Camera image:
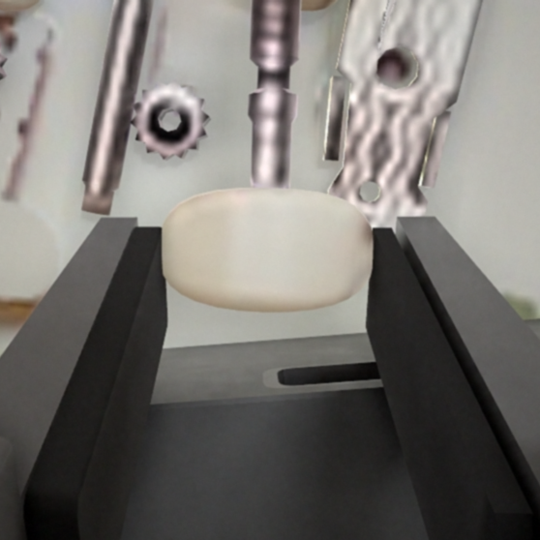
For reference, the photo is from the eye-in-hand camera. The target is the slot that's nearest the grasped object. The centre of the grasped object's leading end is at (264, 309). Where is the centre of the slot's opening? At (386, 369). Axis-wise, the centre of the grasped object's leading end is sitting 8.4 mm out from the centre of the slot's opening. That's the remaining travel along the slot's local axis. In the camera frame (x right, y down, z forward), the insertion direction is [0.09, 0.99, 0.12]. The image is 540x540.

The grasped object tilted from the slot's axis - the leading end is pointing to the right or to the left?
Left
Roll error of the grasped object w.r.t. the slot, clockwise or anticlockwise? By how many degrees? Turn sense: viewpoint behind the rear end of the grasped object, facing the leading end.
Anticlockwise, 1 deg
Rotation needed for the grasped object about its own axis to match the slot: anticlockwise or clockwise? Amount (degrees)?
Clockwise, 1 deg
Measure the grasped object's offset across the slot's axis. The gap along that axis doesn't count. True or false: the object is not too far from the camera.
True
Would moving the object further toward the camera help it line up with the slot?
No
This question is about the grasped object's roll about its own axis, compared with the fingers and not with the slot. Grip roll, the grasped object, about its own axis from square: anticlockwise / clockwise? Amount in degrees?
Anticlockwise, 2 deg
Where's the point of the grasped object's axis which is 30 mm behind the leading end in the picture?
(271, 33)
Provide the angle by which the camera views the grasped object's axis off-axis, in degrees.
81 deg
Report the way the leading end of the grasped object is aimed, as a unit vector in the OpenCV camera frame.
[-0.02, 0.99, 0.12]
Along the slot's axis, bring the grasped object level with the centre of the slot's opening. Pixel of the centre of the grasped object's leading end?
(270, 382)
